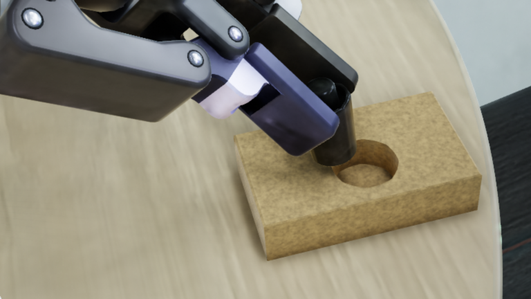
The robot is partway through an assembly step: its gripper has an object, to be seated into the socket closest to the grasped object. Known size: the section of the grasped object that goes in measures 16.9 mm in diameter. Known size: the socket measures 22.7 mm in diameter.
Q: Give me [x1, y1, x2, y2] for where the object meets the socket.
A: [200, 20, 400, 220]
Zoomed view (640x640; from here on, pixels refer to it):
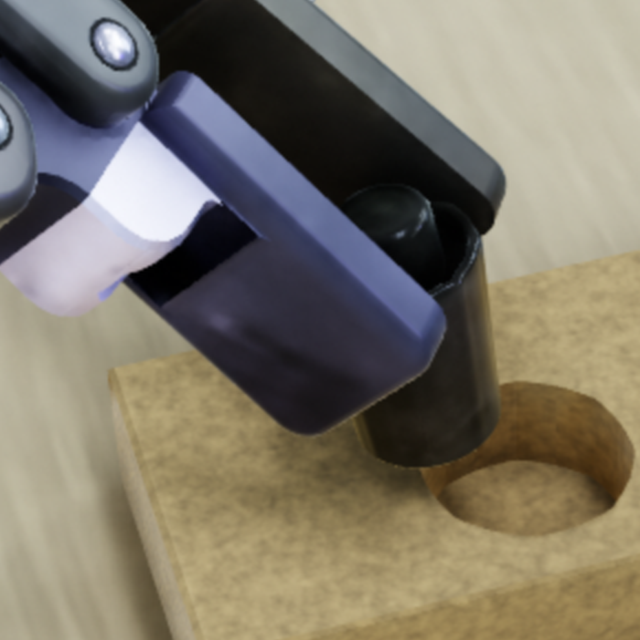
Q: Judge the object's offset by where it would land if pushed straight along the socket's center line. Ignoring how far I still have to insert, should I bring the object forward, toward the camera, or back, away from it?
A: I should bring it forward.
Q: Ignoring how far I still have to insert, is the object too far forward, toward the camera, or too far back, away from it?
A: It's too far back.
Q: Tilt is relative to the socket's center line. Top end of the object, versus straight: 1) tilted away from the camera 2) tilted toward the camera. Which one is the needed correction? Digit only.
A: 2
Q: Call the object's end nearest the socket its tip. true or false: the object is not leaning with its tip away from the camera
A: true
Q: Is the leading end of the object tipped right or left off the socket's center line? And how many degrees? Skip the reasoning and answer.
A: right, 9 degrees
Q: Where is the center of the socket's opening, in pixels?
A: x=526, y=457
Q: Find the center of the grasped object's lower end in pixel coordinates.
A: x=428, y=418
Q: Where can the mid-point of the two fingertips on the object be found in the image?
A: x=410, y=309
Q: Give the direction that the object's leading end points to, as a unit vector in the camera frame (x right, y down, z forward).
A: [0.22, 0.72, 0.66]
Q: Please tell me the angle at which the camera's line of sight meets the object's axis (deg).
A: 47 degrees
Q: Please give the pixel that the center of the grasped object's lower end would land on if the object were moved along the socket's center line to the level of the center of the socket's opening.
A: x=429, y=451
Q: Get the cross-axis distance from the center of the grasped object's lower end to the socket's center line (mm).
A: 10 mm
